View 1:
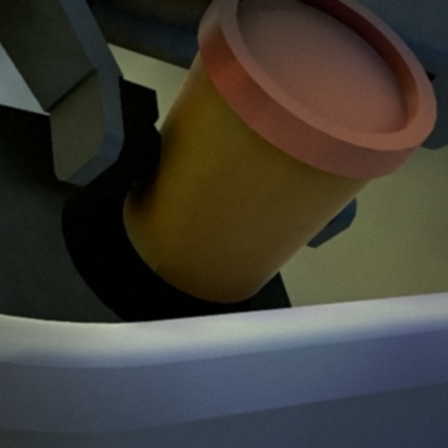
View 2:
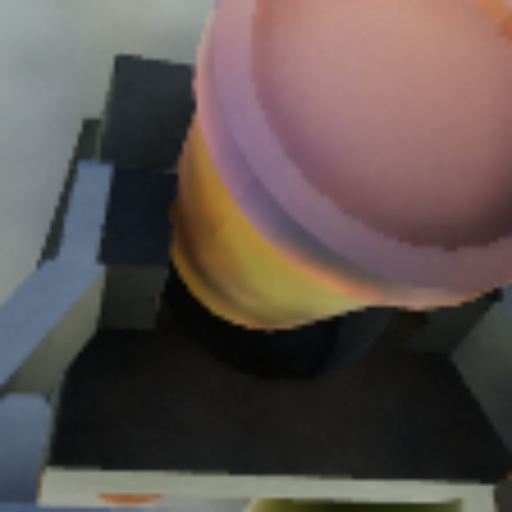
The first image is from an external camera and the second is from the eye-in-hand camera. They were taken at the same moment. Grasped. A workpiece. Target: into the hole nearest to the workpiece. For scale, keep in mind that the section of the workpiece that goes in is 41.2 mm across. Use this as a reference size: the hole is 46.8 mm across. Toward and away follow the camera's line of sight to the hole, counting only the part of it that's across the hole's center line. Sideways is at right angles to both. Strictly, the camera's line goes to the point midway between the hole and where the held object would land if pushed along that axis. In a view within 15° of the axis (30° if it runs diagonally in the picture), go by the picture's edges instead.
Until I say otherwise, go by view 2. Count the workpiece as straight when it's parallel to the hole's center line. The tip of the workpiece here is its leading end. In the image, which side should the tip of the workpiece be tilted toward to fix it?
Right

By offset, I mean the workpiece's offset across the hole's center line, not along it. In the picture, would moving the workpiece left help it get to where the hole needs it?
No
